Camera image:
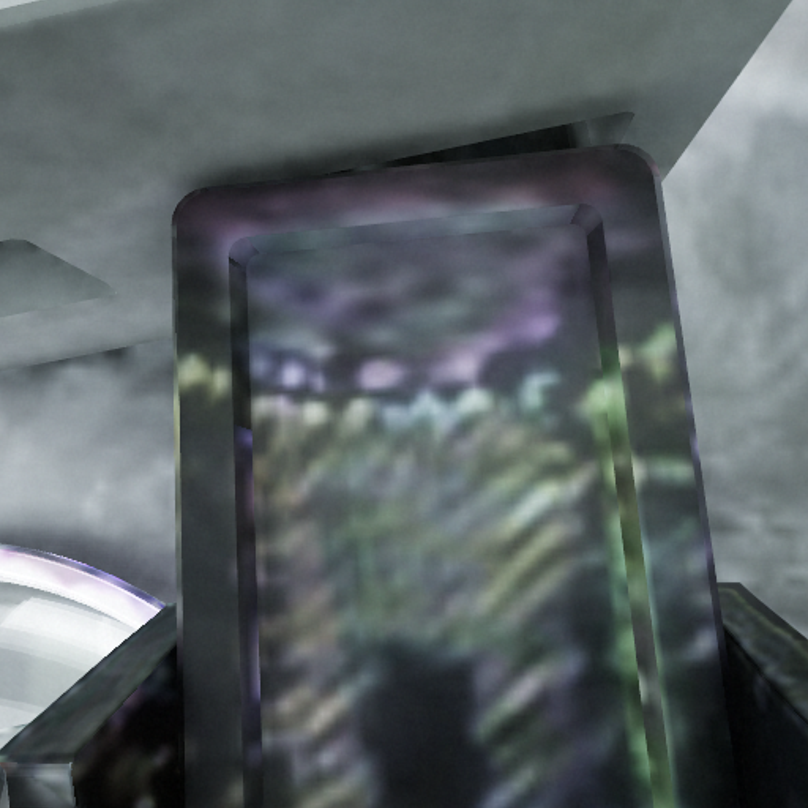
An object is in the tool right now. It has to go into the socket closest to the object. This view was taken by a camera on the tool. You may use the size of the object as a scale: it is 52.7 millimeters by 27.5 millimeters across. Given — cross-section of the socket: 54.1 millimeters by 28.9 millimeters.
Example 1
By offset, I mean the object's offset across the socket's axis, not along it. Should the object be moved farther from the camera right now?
Yes

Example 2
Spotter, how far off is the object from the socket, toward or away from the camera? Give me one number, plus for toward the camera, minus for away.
+7.3 mm

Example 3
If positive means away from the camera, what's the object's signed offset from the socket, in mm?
-7.3 mm

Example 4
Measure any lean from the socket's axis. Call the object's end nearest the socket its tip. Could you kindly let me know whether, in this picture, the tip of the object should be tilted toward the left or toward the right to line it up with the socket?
The tip should be tilted toward the left.

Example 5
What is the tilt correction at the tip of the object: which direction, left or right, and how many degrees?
Left, 6°

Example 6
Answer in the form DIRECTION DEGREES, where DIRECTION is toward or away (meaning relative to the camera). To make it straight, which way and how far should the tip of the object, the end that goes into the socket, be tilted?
toward 3
